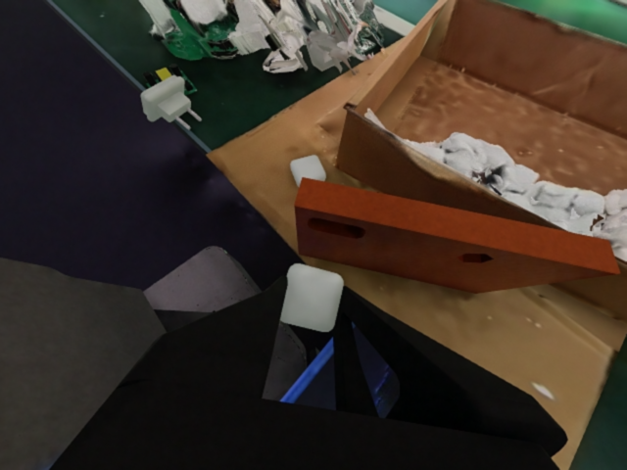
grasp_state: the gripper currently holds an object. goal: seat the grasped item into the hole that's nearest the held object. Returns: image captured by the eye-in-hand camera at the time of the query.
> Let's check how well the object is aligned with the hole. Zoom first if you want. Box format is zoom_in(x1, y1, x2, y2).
zoom_in(260, 190, 420, 350)
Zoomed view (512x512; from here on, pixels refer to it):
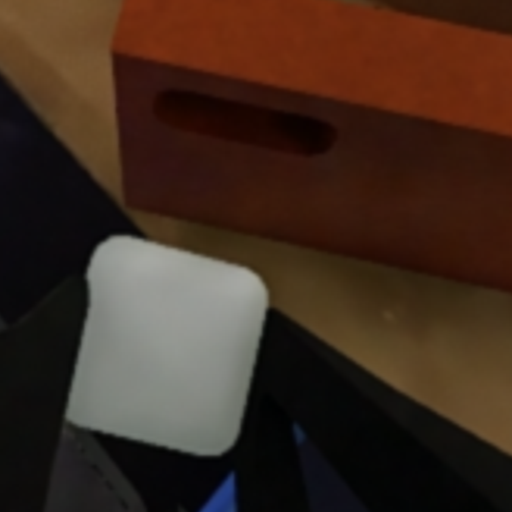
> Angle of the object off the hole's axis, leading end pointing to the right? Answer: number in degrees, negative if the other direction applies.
2.7
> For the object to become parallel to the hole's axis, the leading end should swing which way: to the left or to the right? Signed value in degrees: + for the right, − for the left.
-2.7
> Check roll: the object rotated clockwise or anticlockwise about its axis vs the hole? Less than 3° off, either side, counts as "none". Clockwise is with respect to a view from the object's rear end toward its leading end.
clockwise
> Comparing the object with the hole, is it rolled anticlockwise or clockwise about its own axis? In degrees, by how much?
8.9° clockwise
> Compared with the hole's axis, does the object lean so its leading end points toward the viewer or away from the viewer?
toward
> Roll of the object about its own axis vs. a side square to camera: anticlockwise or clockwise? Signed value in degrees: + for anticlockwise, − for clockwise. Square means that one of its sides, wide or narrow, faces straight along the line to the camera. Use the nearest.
-9.5
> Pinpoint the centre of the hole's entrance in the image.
[243, 124]
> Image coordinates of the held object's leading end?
[186, 252]
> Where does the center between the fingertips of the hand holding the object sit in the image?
[164, 324]
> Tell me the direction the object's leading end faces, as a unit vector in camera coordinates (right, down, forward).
[0.25, -0.95, 0.19]
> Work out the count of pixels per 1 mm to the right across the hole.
5.7
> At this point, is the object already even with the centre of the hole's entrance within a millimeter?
no
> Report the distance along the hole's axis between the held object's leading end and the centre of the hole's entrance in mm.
23.6 mm
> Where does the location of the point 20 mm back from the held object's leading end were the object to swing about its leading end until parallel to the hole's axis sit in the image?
[160, 375]
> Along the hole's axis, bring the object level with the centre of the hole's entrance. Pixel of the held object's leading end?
[212, 126]
